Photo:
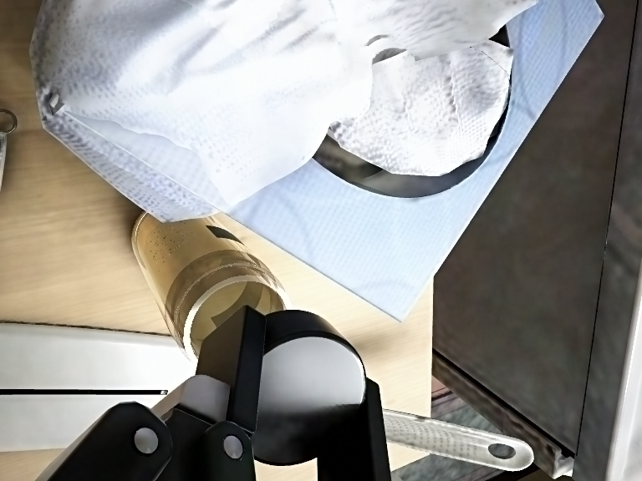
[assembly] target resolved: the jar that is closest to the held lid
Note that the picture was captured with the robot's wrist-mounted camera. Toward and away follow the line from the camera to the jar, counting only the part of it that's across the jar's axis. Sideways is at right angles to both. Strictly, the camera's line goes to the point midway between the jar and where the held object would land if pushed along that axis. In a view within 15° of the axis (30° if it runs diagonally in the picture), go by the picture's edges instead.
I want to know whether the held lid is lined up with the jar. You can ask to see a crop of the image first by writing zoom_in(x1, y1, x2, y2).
zoom_in(180, 171, 490, 481)
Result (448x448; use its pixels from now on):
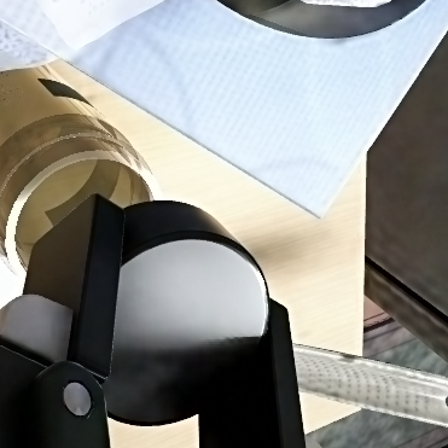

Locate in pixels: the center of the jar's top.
(88, 227)

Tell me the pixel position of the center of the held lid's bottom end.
(148, 293)

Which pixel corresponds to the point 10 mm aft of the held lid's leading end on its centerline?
(165, 317)

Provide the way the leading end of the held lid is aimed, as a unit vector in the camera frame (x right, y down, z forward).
[-0.39, -0.24, 0.89]

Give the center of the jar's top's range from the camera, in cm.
17.1 cm

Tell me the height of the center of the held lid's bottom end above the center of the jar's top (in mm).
17.3

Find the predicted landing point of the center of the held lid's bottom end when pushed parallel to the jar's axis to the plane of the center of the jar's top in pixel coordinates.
(120, 255)

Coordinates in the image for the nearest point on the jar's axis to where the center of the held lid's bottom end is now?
(115, 264)

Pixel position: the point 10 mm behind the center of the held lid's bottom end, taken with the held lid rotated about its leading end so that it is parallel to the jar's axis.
(167, 318)

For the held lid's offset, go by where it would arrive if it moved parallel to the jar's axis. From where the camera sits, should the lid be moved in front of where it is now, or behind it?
in front

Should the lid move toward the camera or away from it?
toward

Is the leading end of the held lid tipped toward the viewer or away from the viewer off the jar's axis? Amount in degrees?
4.5° away

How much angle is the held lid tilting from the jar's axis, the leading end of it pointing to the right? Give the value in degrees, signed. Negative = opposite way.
1.1

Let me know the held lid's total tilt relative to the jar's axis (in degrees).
4.6
